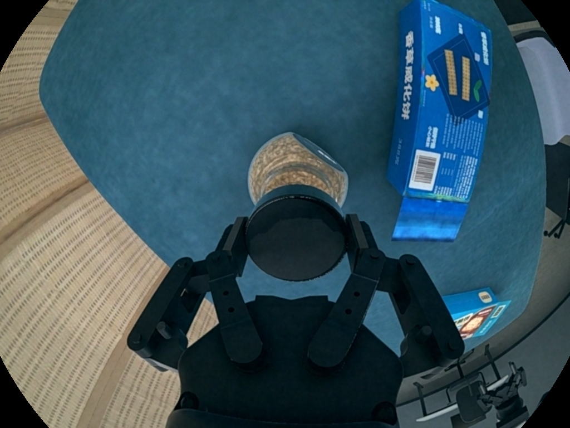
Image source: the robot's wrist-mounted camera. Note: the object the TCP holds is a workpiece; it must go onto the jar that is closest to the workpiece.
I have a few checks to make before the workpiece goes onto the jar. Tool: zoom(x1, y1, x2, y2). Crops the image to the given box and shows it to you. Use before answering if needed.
zoom(200, 110, 370, 280)
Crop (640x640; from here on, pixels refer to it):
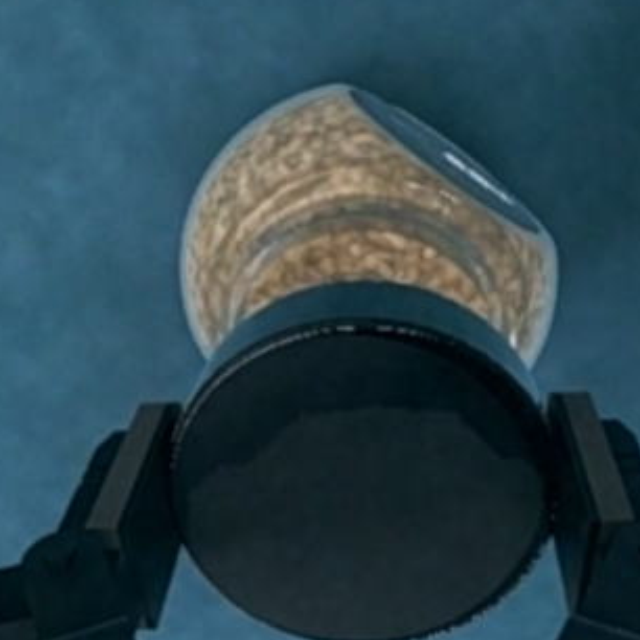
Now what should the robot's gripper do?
Shift the workpiece 1.6 mm left and 7.1 mm to the near side. Then push it straight on.
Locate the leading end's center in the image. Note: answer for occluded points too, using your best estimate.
[366, 449]
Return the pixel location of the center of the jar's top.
[363, 361]
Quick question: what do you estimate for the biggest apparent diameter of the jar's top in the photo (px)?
296 px
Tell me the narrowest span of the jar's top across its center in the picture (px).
267 px
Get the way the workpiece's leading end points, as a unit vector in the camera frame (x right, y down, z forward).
[0.08, -0.45, 0.89]
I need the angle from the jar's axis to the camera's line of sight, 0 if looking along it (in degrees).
26 degrees
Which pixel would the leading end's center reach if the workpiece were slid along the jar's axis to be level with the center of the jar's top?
[368, 392]
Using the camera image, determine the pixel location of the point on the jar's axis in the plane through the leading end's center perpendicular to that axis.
[359, 415]
